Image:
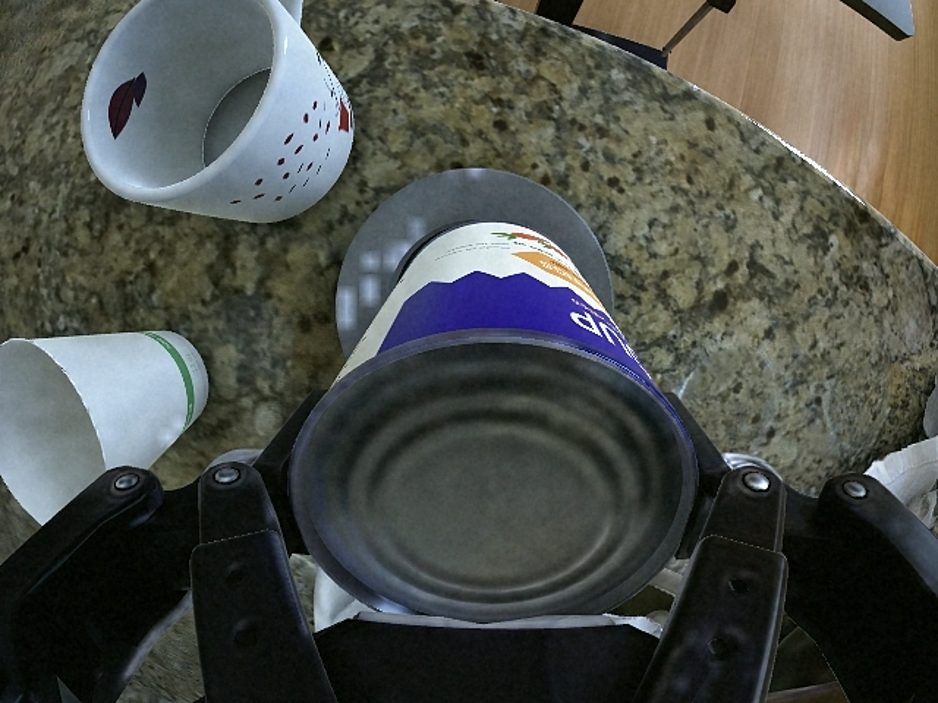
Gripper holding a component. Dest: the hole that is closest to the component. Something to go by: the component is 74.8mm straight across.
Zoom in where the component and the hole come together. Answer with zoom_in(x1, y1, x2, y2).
zoom_in(200, 170, 650, 620)
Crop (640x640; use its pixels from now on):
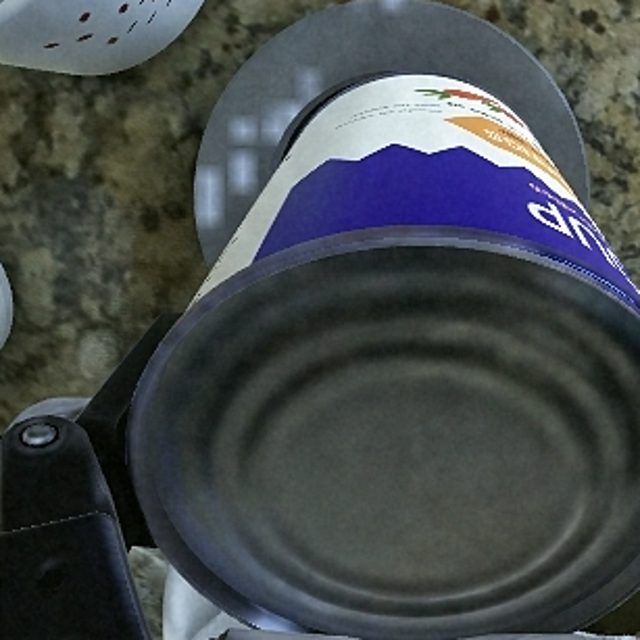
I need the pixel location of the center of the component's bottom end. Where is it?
[416, 208]
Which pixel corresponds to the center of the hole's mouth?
[394, 200]
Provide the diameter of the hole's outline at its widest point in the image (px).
255
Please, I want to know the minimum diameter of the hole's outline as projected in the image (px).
252
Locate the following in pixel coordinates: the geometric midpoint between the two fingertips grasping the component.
[418, 342]
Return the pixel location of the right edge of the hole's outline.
[520, 200]
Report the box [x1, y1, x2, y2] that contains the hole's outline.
[266, 71, 520, 324]
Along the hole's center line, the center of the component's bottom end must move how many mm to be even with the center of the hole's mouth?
Unclear from nearly end-on: about 11 to 33 mm. A look from the side would settle it.
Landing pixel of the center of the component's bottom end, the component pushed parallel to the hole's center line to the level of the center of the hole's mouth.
[410, 198]
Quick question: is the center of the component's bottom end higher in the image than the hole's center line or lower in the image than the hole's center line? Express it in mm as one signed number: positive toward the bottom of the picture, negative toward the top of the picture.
-0.4
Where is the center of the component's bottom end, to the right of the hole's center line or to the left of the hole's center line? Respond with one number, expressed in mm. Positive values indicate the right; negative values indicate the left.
5.1
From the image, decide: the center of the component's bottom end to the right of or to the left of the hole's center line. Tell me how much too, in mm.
5.1 mm right
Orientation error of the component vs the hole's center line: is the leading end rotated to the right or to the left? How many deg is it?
4° right
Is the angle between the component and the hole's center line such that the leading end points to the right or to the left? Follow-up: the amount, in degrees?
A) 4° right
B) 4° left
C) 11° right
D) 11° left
A
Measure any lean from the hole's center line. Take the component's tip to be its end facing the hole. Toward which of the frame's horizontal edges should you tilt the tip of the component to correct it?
Toward the bottom edge
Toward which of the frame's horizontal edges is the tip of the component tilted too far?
Toward the top edge
